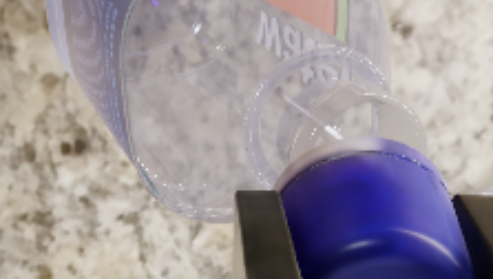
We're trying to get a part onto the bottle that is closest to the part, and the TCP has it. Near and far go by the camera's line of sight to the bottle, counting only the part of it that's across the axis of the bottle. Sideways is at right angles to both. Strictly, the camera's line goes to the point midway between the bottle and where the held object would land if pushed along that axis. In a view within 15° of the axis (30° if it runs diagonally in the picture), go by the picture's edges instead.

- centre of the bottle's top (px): (366, 160)
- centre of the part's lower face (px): (357, 208)
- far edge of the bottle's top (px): (411, 198)
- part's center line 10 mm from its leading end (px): (366, 251)
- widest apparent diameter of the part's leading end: 183 px
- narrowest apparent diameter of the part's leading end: 140 px
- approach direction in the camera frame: [-0.30, -0.16, 0.94]
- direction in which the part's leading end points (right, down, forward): [0.00, -0.45, 0.89]
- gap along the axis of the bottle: 10.0 mm
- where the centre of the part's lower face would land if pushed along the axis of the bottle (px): (332, 186)
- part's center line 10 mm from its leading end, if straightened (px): (386, 233)
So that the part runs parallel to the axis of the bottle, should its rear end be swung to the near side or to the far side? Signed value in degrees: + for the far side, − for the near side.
1.3
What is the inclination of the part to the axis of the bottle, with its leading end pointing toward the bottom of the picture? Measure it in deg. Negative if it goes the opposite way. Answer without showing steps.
-24.5
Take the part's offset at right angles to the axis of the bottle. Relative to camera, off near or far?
Near
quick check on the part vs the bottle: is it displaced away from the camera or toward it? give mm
toward the camera, 2.3 mm
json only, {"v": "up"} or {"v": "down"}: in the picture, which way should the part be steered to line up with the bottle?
{"v": "up"}
